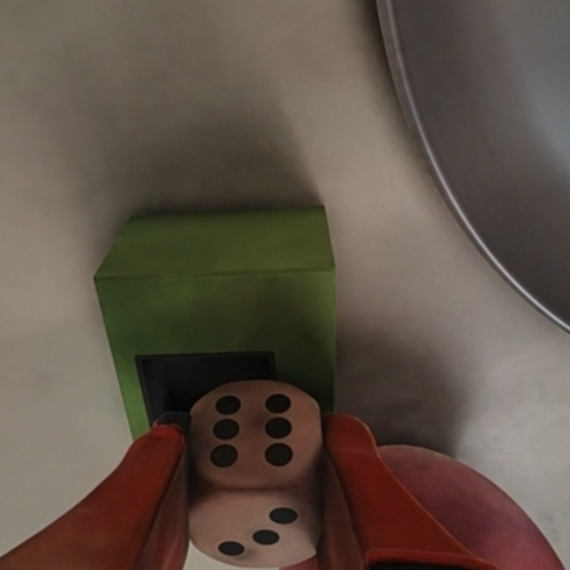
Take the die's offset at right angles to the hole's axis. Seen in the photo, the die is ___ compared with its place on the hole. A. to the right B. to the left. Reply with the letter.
A
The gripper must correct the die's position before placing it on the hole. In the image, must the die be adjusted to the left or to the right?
To the left
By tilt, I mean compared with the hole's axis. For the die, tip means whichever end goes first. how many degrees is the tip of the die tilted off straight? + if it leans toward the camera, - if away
+6°
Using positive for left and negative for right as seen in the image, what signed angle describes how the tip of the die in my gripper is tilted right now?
2°
